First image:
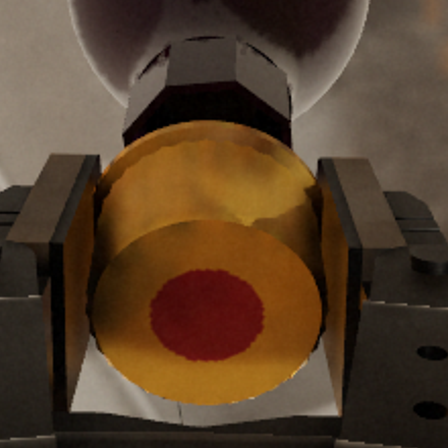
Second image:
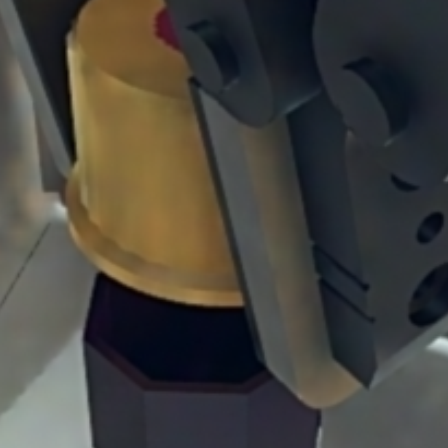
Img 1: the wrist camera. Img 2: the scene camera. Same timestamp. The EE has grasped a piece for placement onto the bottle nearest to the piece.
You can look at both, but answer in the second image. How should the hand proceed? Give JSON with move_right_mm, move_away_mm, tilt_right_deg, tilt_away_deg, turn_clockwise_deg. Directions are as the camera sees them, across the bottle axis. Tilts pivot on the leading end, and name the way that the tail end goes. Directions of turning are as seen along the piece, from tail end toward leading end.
{"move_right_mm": -3.0, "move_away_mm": -2.1, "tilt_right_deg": 0, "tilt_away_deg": -2, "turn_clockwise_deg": 0}
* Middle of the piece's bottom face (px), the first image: [207, 226]
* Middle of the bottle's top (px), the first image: [209, 157]
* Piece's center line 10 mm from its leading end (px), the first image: [207, 268]
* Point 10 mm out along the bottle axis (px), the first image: [207, 193]
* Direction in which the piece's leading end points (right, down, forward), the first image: [0.01, -0.45, 0.89]
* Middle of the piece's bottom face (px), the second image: [232, 199]
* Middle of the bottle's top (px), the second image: [204, 309]
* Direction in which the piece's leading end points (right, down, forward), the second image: [-0.01, 0.82, 0.57]
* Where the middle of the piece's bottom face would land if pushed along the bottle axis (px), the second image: [232, 294]
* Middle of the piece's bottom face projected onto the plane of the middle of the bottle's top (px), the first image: [210, 179]
